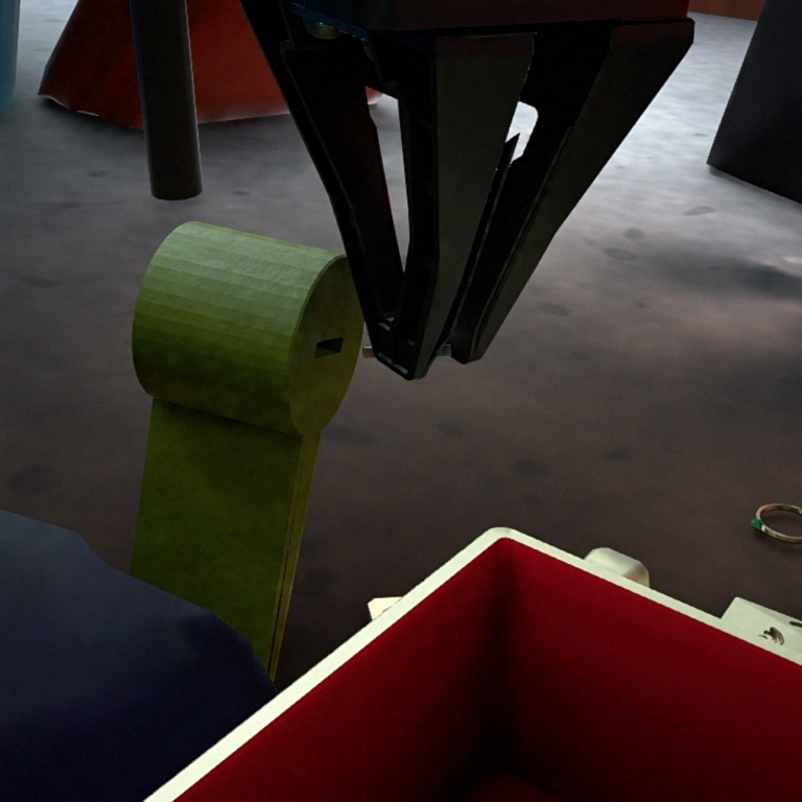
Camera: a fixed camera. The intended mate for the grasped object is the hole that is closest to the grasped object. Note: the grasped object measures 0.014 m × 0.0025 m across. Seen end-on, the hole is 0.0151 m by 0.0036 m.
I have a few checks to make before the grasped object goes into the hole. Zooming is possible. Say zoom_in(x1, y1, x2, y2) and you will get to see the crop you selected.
zoom_in(280, 270, 490, 480)
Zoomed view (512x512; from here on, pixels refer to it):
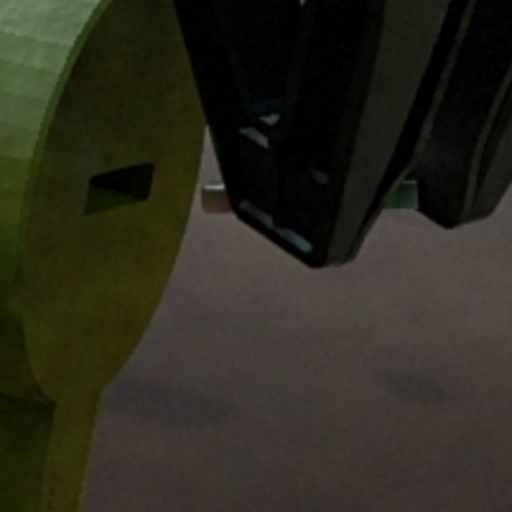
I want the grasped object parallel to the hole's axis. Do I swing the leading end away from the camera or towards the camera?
Towards
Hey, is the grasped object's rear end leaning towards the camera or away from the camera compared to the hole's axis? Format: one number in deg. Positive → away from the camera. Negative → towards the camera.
-4
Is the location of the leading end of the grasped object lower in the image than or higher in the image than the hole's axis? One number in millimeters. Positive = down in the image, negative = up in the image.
-1.0
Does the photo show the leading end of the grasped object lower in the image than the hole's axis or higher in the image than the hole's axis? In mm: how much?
Higher, 1.0 mm
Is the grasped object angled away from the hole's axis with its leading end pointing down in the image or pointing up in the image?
Down
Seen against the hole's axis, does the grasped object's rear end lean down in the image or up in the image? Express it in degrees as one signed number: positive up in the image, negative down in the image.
14
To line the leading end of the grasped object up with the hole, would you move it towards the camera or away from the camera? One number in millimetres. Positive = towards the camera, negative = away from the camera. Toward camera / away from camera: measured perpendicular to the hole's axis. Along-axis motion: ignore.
1.8
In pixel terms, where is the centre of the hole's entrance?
[120, 187]
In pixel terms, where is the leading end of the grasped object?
[205, 197]
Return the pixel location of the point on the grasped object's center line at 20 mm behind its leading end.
[424, 191]
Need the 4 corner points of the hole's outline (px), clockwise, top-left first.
[90, 175], [156, 160], [149, 199], [82, 216]
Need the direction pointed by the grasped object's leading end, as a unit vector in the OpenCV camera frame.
[-0.93, 0.01, 0.36]
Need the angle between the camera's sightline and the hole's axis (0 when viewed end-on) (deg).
69 degrees
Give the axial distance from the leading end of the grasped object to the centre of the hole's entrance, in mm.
7.2 mm
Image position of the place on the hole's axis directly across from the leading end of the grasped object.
[196, 206]
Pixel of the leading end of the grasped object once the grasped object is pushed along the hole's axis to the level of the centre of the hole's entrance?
[129, 178]
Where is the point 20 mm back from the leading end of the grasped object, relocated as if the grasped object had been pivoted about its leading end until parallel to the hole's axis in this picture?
[421, 249]
